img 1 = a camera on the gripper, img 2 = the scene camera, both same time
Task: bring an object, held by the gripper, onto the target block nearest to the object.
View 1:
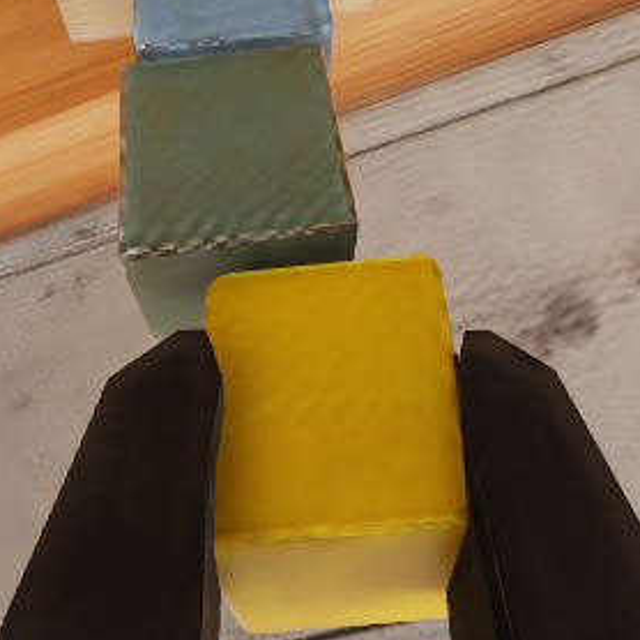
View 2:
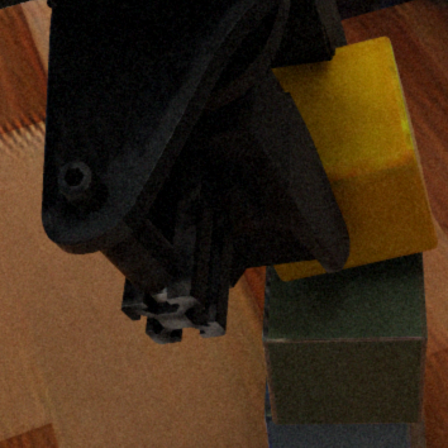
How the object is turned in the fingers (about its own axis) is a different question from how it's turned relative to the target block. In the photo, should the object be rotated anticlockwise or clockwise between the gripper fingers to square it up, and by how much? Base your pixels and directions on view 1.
It should be rotated 8° clockwise between the fingers.
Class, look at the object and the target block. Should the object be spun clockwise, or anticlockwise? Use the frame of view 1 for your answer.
clockwise
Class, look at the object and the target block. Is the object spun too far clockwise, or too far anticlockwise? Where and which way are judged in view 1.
anticlockwise
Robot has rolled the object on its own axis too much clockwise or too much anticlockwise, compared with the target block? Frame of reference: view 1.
anticlockwise
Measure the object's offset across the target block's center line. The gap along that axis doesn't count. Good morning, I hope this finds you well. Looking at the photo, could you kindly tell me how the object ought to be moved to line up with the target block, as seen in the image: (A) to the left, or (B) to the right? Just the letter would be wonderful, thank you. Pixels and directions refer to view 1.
A
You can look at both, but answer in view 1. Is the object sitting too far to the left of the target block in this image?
No
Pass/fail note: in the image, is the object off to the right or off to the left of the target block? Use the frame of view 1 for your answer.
Off to the right
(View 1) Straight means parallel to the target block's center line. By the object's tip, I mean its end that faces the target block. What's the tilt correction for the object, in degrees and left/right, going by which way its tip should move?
7° left
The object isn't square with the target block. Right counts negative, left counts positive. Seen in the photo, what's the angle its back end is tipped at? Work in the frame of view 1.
7°
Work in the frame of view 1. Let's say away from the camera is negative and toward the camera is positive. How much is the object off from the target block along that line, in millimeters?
-2 mm
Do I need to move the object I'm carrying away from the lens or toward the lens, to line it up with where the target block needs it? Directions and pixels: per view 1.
I need to move it toward the lens.
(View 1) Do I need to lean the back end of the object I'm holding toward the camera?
No.
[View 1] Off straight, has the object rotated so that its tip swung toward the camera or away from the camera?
Away from the camera
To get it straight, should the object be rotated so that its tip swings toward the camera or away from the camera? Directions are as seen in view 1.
Toward the camera
